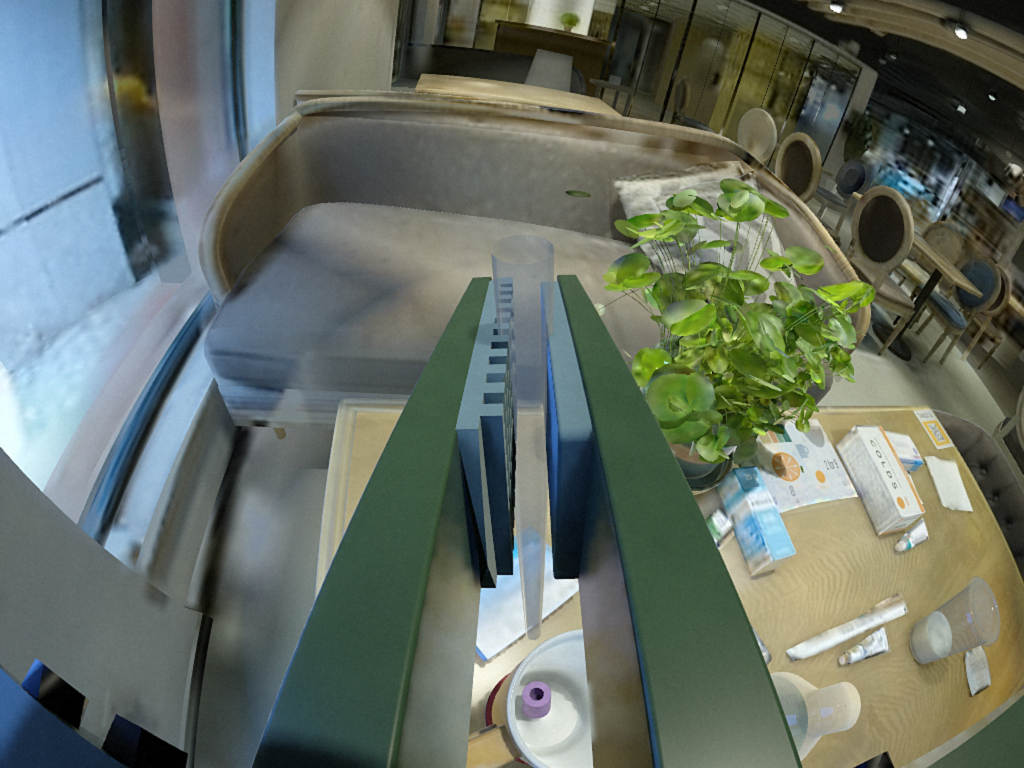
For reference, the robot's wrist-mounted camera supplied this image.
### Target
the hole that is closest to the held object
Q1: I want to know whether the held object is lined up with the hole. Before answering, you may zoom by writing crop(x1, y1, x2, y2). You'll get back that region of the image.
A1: crop(460, 600, 610, 750)
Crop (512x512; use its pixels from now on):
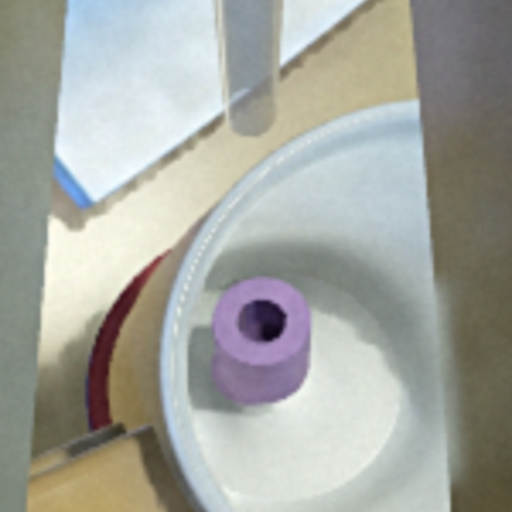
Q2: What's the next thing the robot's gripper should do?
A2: Tilt the held object's rear end 12° to the far side, pivoting on its leading end. Then slide it straight in.
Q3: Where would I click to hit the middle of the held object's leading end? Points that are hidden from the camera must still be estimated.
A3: [250, 112]
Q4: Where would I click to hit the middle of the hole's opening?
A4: [261, 320]
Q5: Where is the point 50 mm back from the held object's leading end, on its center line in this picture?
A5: [249, 20]
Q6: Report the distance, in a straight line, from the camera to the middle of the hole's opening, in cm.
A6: 32.4 cm
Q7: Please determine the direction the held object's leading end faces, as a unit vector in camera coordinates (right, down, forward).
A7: [0.05, 0.69, 0.72]
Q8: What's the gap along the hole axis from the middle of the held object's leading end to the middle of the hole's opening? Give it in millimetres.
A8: Can't tell exactly from this far: probably 100 to 133 mm. A closer look would help.
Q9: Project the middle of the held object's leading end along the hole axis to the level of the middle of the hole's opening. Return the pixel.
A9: [262, 320]
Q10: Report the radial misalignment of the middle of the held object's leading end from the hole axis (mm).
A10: 0.2 mm
